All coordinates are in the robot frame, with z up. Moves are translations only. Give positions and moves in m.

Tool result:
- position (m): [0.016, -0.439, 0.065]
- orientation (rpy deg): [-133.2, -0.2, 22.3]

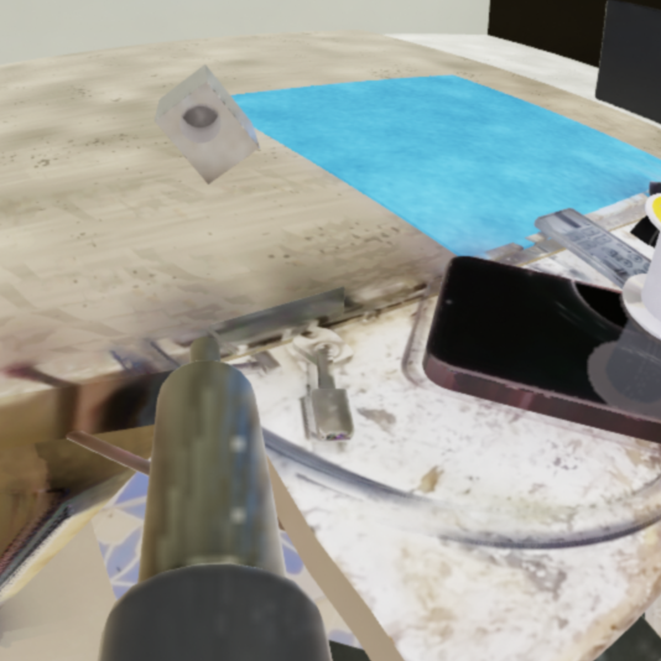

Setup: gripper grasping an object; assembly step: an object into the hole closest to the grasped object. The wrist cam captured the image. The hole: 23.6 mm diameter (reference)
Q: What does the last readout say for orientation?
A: [-133.2, -0.2, 22.3]
